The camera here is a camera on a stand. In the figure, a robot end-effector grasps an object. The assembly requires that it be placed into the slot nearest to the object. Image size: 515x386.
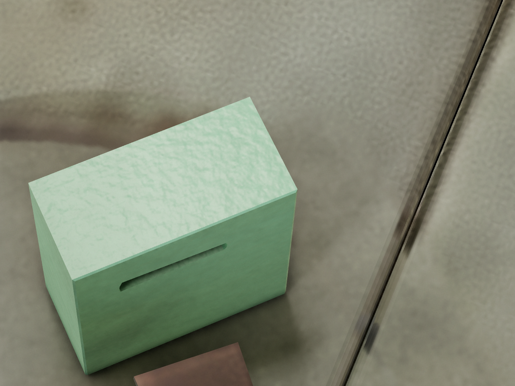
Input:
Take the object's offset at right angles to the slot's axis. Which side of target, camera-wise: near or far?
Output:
Near.
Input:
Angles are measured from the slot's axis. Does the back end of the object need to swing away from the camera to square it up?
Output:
No
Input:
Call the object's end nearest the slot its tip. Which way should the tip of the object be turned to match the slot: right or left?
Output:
Left
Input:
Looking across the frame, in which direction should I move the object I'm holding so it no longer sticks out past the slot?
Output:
To the right.
